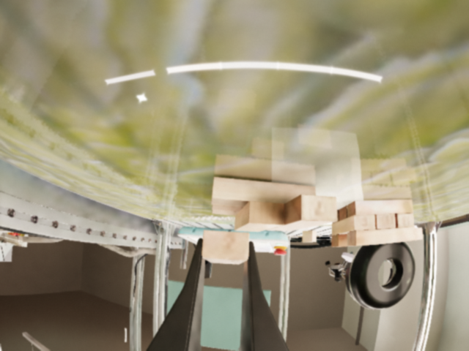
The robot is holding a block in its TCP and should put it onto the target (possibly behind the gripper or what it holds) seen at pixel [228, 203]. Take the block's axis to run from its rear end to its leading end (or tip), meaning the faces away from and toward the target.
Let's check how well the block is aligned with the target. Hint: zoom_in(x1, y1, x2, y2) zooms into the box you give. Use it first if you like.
zoom_in(170, 170, 270, 270)
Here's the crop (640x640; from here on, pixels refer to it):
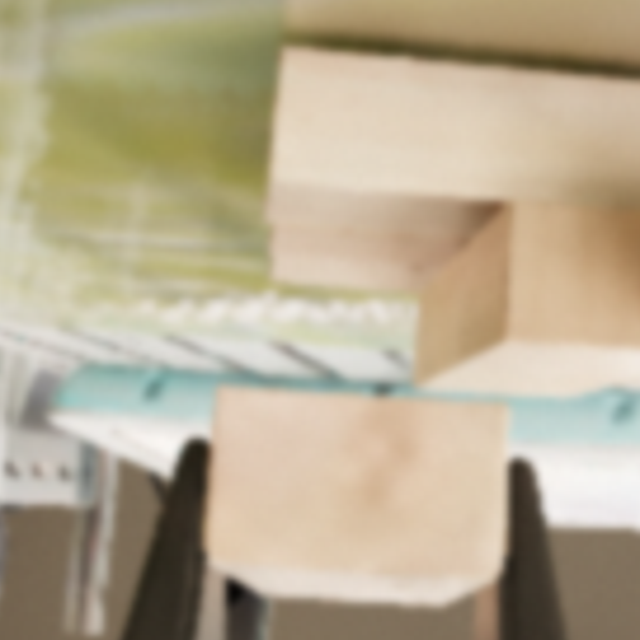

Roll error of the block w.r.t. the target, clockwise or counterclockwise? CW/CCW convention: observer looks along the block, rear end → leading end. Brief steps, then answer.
Across its leading end, its midline runs from [247, 447] to [471, 460]
Matched to the target, that would run from [247, 445] to [470, 462]
So it's rolled about 5° counterclockwise
Answer: Counterclockwise

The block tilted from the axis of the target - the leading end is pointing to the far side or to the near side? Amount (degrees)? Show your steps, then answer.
If it were straight, the block would be seen about 89° from end-on
It's seen about 82° from end-on
Its rear end leans 89 - 82 = 7° to the near side, so its leading end points to the far side
Answer: 7° to the far side

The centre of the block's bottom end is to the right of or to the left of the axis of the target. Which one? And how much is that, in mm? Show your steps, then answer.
Leading end at [359, 454], target at [376, 213]
Gap along the axis ≈ 26.9 mm
Pushed straight on, it lands at [376, 213]
Its miss has a component of 0.2 px right
Scale that way ≈ 9.06 px/mm
Offset = 0.2 / 9.06 = 0.0 mm
Answer: 0.0 mm

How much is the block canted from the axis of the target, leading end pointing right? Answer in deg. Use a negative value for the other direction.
-1

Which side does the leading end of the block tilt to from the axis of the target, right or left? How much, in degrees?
1° left
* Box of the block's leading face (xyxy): [215, 383, 510, 496]
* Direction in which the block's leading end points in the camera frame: [0.05, -0.90, 0.42]
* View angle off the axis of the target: 79°
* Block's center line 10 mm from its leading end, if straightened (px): [353, 546]
